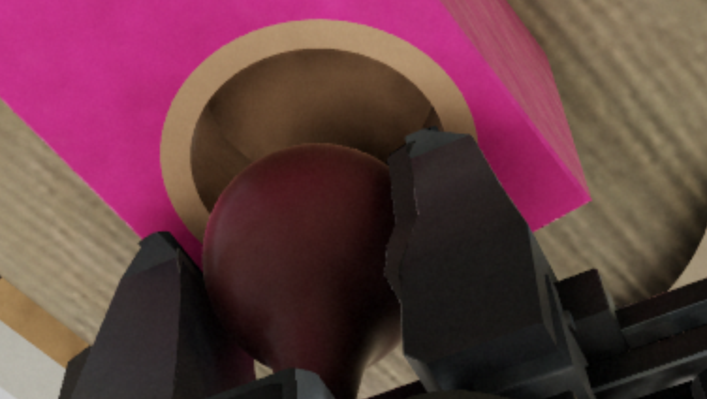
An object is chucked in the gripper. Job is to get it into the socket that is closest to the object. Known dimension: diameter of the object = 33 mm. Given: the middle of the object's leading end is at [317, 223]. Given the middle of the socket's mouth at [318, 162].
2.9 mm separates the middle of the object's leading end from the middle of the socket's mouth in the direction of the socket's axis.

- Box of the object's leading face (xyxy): [219, 138, 416, 300]
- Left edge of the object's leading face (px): [218, 221]
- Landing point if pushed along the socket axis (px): [318, 211]
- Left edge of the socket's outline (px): [190, 161]
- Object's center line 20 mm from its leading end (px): [318, 307]
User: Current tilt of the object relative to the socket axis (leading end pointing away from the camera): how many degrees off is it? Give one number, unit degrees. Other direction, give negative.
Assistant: +0.8
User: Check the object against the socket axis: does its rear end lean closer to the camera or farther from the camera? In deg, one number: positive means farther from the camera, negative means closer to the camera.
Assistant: -0.8
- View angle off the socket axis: 32.8 deg
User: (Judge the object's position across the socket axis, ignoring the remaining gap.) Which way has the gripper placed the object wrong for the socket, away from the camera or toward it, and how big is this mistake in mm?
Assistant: Away from the camera, 8.7 mm.
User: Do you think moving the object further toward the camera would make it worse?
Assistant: No
